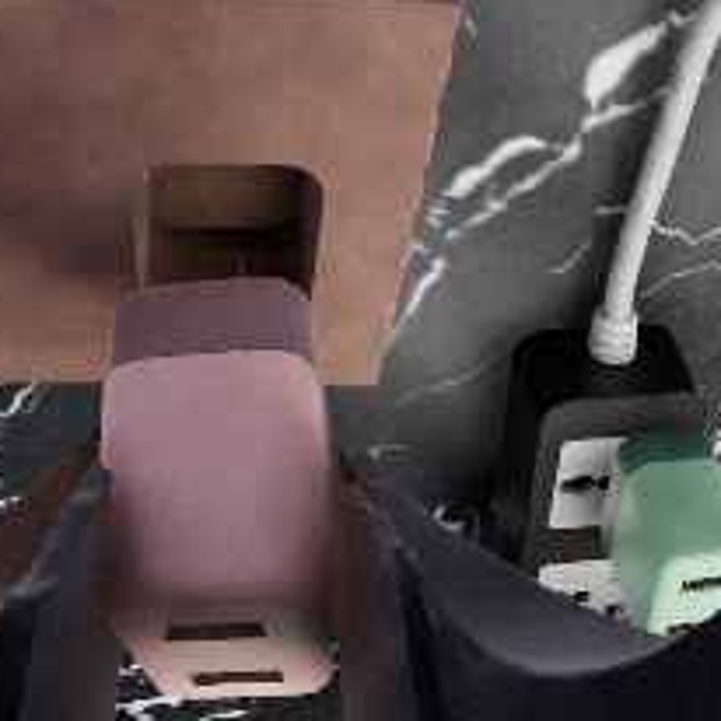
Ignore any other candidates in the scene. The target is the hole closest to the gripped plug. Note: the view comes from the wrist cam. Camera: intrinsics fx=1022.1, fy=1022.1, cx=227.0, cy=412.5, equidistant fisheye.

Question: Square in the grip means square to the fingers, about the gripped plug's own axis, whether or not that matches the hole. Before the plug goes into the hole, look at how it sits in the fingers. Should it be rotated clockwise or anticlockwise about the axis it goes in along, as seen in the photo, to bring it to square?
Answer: It should be rotated clockwise.
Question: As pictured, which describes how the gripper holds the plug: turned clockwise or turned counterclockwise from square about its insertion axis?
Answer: It's held turned counterclockwise from square.
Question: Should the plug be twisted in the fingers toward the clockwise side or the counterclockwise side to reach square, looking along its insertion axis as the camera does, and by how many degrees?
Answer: the clockwise side, 8 degrees
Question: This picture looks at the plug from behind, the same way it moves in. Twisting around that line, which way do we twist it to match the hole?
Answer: Clockwise.
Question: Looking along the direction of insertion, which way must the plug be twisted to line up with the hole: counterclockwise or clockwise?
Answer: clockwise
